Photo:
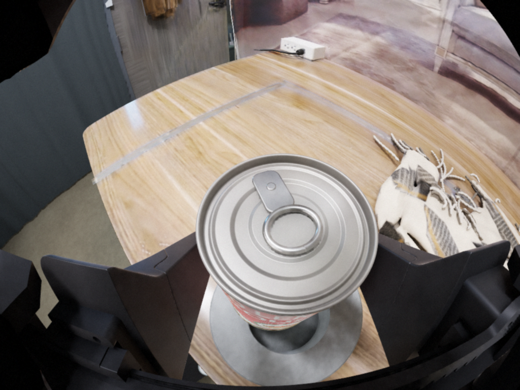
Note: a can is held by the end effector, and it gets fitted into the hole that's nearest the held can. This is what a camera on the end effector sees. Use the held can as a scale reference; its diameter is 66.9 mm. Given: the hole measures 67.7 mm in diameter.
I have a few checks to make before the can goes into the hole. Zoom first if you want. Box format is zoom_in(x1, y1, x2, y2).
zoom_in(170, 150, 410, 390)
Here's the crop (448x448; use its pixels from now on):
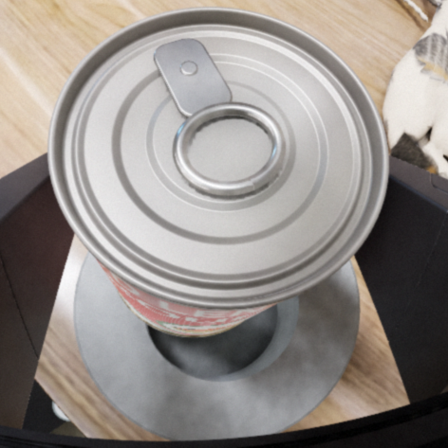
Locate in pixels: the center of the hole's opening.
[222, 305]
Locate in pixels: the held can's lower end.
[193, 256]
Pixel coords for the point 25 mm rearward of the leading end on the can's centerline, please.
[197, 240]
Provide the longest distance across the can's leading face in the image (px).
164
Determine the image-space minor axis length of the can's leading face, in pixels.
154
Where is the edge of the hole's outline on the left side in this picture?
[143, 306]
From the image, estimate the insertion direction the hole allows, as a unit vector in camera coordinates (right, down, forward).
[-0.01, 0.59, 0.81]
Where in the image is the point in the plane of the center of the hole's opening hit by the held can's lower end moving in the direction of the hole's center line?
[190, 264]
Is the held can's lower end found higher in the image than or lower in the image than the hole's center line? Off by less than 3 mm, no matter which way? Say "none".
higher
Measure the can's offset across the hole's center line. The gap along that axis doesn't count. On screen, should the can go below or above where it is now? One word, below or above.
below
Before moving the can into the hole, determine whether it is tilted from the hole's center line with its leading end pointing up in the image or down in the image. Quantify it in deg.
1° down
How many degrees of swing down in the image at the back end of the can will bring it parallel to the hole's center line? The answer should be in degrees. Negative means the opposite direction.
+1
